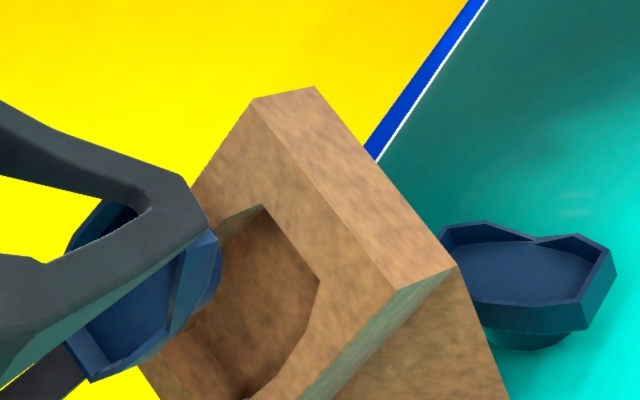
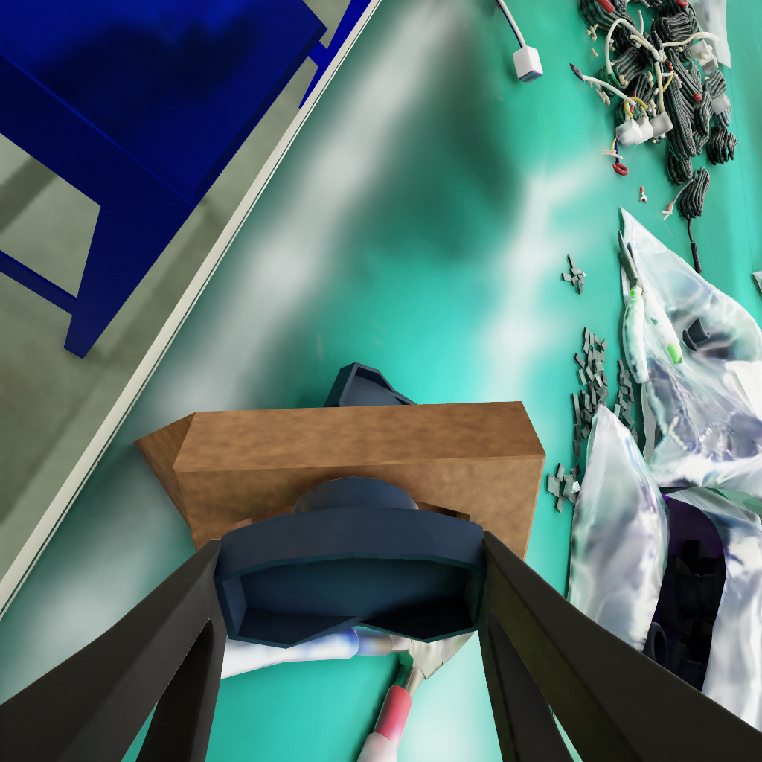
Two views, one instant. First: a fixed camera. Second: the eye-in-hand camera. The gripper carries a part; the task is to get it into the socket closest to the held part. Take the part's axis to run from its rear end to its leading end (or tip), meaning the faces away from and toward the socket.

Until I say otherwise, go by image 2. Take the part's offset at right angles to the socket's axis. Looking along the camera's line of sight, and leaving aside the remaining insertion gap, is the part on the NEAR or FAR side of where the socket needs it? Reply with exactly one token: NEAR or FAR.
NEAR
